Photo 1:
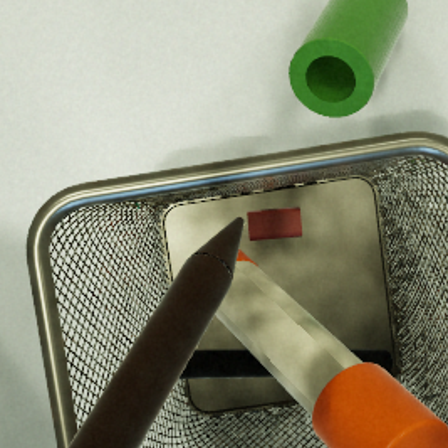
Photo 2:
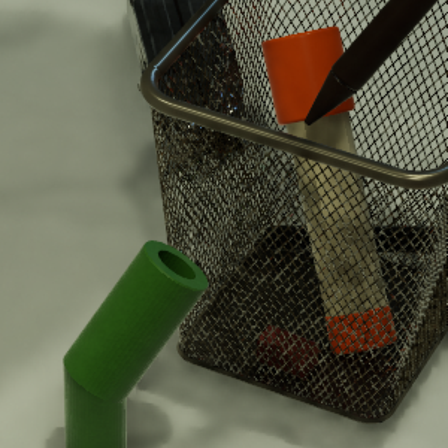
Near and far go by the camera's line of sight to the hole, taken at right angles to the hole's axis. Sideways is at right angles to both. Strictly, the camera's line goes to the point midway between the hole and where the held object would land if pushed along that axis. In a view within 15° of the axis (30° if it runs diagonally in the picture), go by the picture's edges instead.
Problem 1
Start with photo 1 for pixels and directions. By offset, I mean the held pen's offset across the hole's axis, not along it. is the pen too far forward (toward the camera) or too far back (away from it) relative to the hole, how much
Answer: too far back, 7 mm
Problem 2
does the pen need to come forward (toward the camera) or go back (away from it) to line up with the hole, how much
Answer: forward, 7 mm
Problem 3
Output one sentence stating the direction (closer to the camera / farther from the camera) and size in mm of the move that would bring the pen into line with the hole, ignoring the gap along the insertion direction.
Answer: Move it 7 mm closer to the camera.
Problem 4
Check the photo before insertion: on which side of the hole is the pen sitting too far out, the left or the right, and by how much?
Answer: The left, 2 mm
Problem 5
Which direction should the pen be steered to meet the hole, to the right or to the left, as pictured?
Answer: It should be steered to the right.
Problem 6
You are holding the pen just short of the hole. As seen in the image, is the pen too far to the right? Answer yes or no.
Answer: No
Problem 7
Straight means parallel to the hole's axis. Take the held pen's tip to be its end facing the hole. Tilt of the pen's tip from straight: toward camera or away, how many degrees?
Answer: Toward, 6°
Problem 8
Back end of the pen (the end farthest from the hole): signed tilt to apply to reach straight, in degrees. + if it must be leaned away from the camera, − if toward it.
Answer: -6°
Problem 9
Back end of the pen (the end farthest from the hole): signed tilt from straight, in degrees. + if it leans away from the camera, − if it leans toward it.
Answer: 6°
